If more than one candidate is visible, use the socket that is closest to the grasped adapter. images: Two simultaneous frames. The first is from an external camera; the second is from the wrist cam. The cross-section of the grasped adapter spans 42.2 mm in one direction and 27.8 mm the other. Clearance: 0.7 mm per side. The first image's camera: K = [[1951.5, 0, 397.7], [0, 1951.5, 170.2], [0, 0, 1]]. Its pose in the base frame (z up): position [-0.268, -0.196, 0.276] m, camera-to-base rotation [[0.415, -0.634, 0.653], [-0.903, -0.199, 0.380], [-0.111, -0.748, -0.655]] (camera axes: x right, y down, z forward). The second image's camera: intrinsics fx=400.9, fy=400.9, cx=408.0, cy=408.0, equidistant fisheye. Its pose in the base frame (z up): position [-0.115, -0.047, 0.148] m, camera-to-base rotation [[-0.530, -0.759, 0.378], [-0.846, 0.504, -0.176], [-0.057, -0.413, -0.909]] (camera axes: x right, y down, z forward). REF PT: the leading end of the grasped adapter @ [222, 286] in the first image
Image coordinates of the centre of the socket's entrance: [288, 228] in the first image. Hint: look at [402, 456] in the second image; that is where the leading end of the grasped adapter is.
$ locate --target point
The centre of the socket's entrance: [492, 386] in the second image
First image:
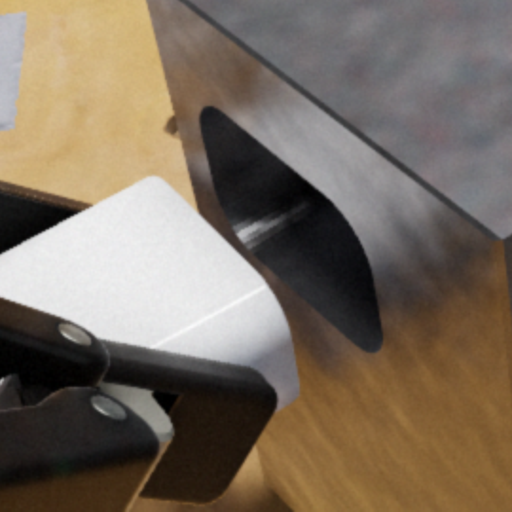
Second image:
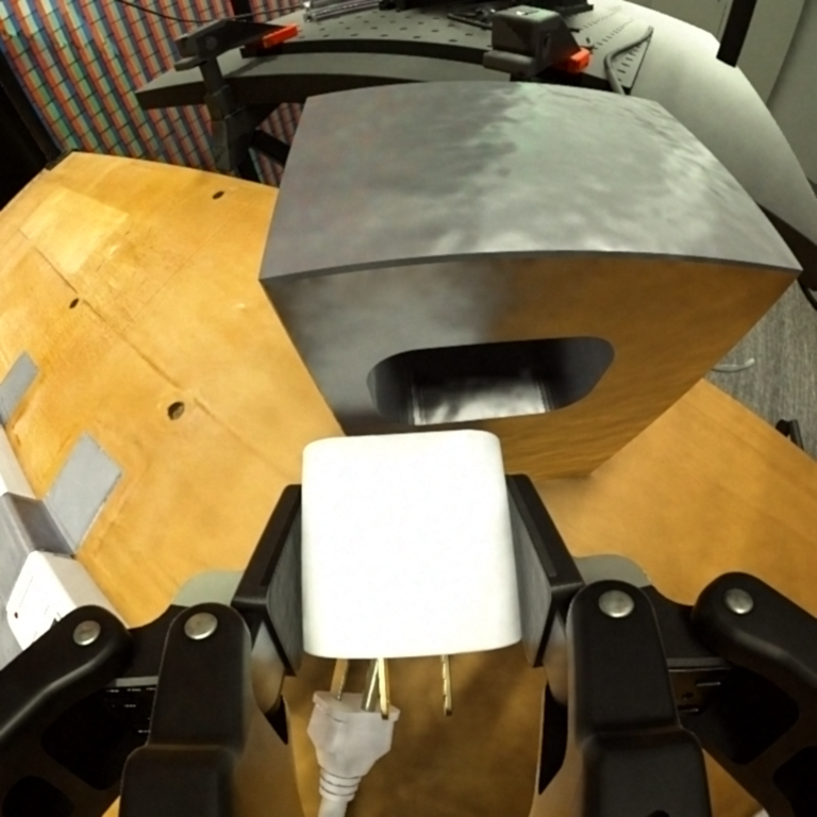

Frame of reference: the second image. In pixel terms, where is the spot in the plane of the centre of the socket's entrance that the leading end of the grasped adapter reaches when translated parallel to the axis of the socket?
[400, 439]
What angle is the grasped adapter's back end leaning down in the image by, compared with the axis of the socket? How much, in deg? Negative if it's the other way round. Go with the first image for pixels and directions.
-1
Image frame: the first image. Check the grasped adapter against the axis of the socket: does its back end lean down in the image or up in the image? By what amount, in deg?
1° up
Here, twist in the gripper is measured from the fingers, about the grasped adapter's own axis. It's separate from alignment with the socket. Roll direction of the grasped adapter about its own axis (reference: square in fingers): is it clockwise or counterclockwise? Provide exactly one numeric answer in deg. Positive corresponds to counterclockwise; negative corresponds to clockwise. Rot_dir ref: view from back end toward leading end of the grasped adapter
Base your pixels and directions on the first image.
-1
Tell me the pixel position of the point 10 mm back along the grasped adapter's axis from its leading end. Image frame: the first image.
[169, 315]
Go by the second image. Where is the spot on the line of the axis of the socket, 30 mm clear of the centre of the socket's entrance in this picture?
[519, 556]
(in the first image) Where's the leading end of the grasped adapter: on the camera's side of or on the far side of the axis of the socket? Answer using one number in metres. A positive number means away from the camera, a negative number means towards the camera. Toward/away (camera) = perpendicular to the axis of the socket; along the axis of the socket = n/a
0.0286
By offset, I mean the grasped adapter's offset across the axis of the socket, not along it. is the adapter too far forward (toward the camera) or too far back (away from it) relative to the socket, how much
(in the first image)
too far back, 28.6 mm
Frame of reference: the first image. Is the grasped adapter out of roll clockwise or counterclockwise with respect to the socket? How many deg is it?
3° clockwise
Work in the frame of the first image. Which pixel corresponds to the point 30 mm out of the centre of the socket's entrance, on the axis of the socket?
[115, 330]
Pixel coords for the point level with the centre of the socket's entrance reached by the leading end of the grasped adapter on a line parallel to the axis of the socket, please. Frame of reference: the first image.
[243, 273]
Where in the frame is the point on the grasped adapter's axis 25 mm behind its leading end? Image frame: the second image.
[408, 568]
